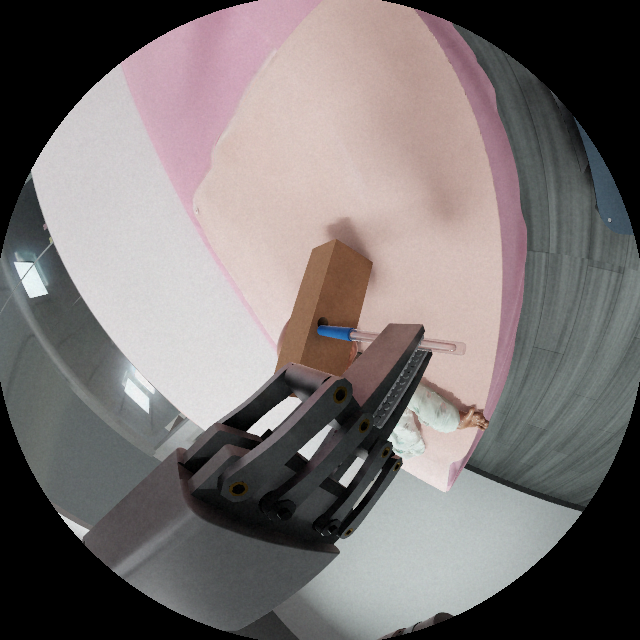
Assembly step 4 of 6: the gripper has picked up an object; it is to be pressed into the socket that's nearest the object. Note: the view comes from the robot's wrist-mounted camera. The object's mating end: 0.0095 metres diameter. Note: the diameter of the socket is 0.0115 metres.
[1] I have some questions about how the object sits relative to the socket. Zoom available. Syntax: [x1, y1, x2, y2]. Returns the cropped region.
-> [270, 290, 370, 390]
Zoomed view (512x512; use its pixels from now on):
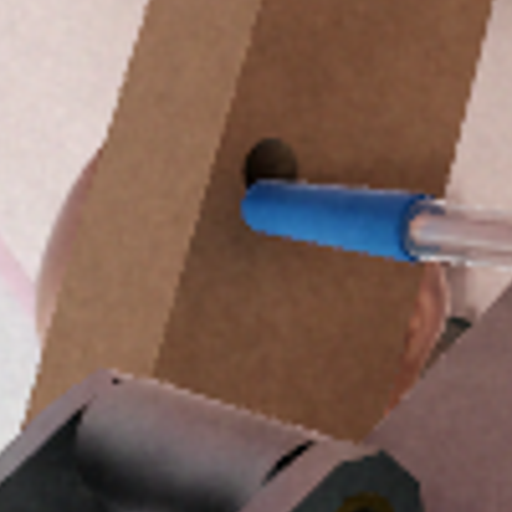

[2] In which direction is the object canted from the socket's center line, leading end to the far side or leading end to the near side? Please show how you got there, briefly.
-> If it were straight, the object would be seen about 33° from end-on
It's seen about 35° from end-on
Its back end leans 35 - 33 = 2° to the far side, so its leading end points to the near side
So: Near side

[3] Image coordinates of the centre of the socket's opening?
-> (271, 171)

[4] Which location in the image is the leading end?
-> (260, 205)

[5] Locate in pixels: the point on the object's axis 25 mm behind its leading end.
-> (352, 218)

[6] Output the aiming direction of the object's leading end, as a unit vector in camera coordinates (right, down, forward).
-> [-0.56, -0.04, 0.83]

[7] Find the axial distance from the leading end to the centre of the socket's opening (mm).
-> 2.1

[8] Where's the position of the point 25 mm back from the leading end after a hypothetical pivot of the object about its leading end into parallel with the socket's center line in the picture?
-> (348, 218)

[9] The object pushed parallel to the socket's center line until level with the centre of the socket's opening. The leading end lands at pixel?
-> (254, 204)
